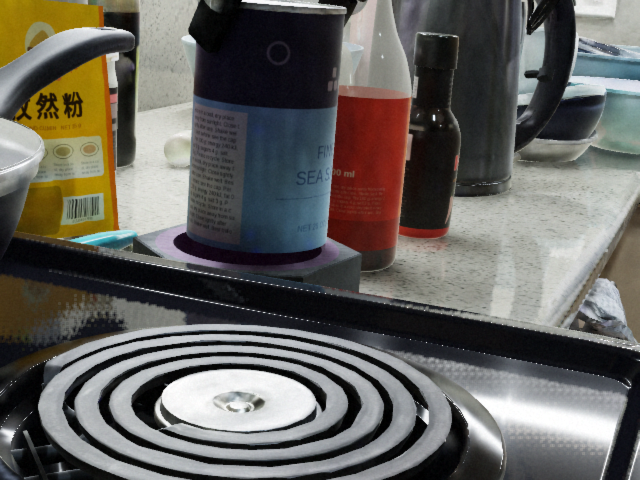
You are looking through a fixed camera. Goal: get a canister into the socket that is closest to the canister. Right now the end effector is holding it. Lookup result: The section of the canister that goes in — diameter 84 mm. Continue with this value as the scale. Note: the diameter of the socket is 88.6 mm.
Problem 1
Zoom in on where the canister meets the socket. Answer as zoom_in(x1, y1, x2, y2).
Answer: zoom_in(110, 0, 480, 370)
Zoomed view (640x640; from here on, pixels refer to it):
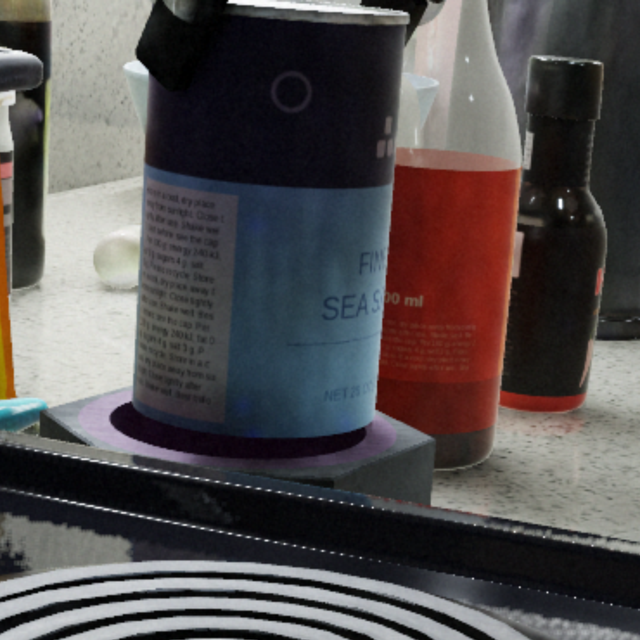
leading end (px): [253, 406]
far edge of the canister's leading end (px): [255, 379]
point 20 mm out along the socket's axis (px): [241, 367]
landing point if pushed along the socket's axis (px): [252, 422]
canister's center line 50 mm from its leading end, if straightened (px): [262, 264]

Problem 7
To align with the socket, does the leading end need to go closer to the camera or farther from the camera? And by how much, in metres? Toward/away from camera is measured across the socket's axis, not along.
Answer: Can't tell exactly from this view: somewhere between 0.0090 m closer and 0.0020 m farther. A closer look or another angle would help.
